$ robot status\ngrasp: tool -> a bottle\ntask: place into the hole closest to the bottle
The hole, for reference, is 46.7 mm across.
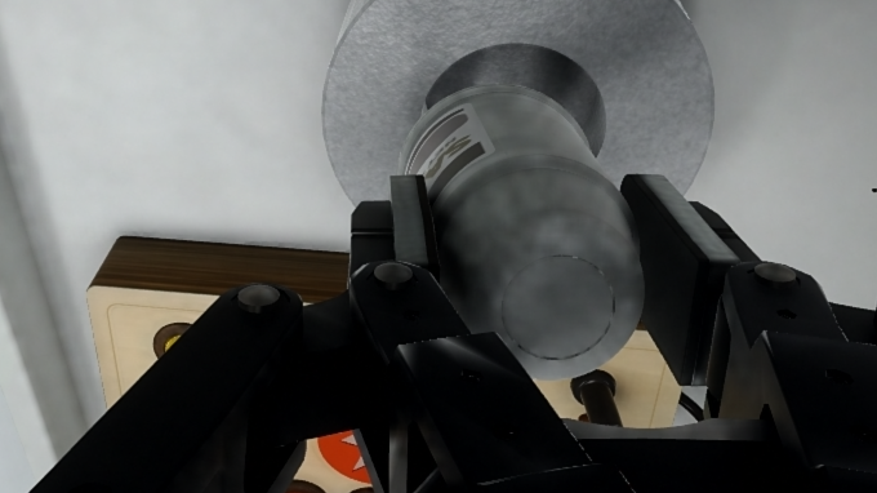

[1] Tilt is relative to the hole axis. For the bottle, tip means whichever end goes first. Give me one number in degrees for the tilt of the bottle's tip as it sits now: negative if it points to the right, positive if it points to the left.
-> +8°
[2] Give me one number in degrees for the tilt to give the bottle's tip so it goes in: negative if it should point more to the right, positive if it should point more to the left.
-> -8°
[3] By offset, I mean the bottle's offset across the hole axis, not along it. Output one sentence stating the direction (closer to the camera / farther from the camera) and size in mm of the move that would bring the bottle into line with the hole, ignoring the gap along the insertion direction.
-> Move it 1.6 mm farther from the camera.
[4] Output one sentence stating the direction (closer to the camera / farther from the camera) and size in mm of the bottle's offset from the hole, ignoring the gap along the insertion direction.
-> The bottle is 1.6 mm closer to the camera.
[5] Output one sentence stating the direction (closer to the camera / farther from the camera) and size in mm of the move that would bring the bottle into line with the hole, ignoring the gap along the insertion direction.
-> Move it 1.6 mm farther from the camera.
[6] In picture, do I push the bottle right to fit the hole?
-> Yes
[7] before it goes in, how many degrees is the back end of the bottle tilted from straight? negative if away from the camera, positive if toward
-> +15°
